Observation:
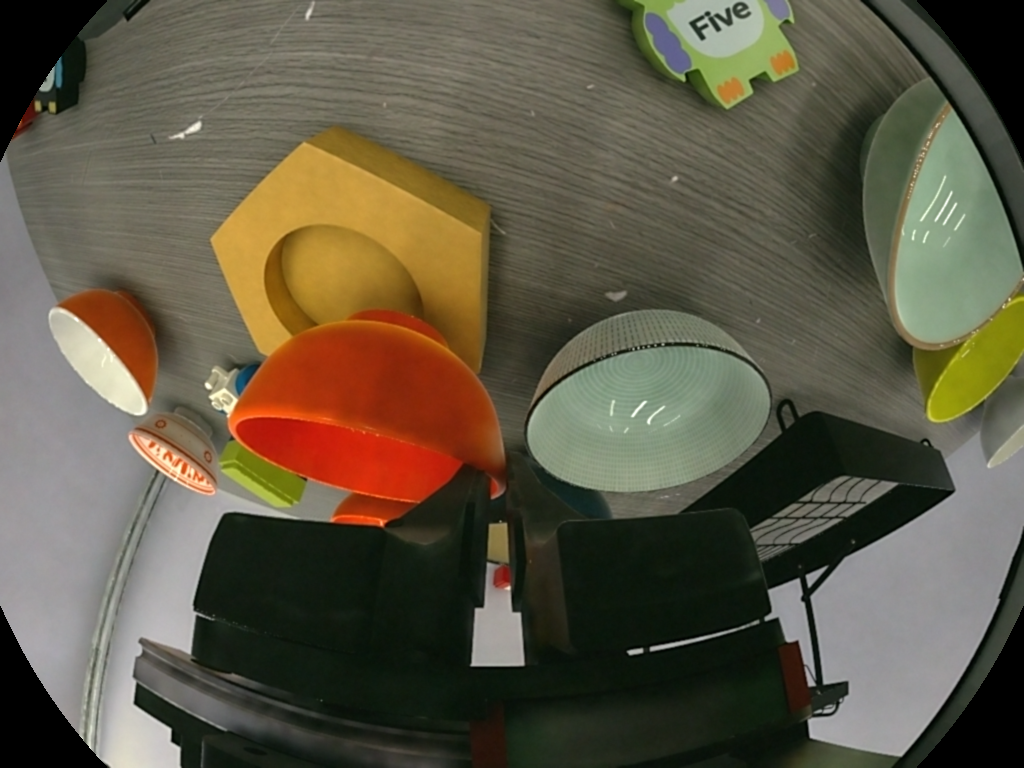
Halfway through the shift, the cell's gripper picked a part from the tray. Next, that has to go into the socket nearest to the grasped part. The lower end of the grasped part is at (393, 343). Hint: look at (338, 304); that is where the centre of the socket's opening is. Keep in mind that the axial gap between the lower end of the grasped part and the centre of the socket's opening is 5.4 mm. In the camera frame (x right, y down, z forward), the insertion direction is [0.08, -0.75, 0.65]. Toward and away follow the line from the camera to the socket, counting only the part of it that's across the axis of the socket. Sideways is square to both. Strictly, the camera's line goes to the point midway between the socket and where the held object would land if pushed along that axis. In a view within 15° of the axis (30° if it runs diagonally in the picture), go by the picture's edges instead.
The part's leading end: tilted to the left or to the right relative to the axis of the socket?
Left
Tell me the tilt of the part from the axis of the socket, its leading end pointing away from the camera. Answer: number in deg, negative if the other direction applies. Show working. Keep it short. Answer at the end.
If it were straight, the part would be seen about 48° from end-on
It's seen about 59° from end-on
Its rear end leans 59 - 48 = 11° further from the camera, so its leading end points nearer to the camera
Answer: -11
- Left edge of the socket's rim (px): (264, 265)
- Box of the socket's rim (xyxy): [264, 224, 423, 366]
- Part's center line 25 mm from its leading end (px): (380, 393)
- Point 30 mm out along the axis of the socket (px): (310, 351)
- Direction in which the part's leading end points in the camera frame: [0.07, -0.88, 0.47]
